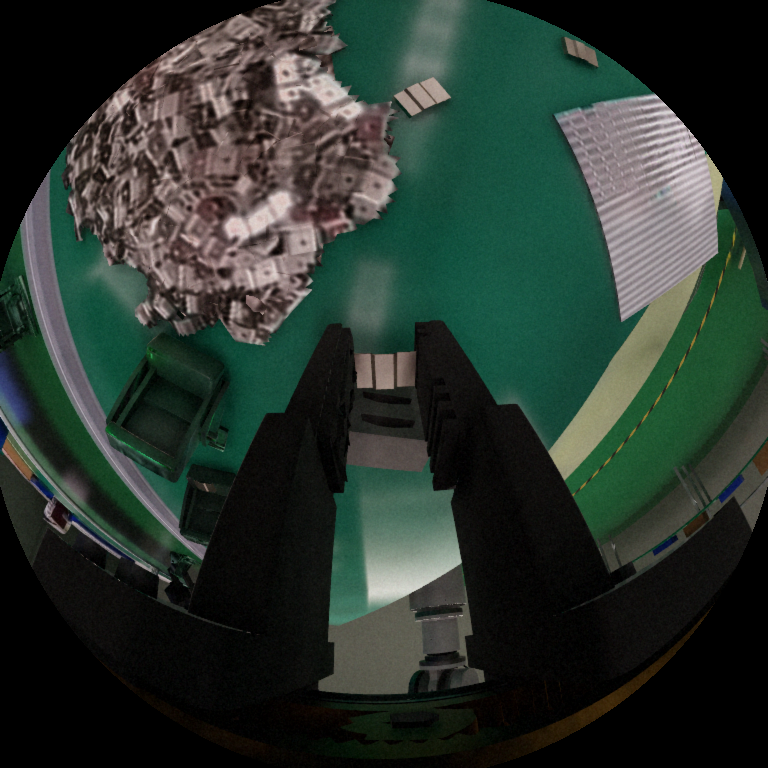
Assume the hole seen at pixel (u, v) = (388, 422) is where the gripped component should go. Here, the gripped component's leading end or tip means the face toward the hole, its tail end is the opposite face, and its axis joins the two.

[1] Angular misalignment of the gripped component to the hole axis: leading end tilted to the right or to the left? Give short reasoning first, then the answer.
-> Leading end at (387, 385)
10 mm back along its center line: (386, 352)
If it were straight, that would be at (396, 354)
The difference has a component of 9.6 px to the left
At about 4.04 px/mm, that's 9.6 / 4.04 = 2.4 mm
Its tail end leans asin(2.4 / 10) = 14° that way, so its leading end points to the right
=> right

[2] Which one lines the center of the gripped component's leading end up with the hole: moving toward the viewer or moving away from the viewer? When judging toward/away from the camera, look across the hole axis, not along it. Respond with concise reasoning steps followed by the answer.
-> Leading end at (387, 385), hole at (388, 422)
Gap along the axis ≈ 19.5 mm
Pushed straight in, it lands at (374, 434)
Its miss has a component of 15.5 px toward the viewer
Scale that way ≈ 2.2 px/mm
Offset = 15.5 / 2.2 = 7.0 mm
=> away
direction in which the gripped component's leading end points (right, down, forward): [0.03, 0.83, 0.55]
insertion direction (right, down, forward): [-0.20, 0.78, 0.59]
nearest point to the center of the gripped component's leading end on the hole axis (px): (403, 375)
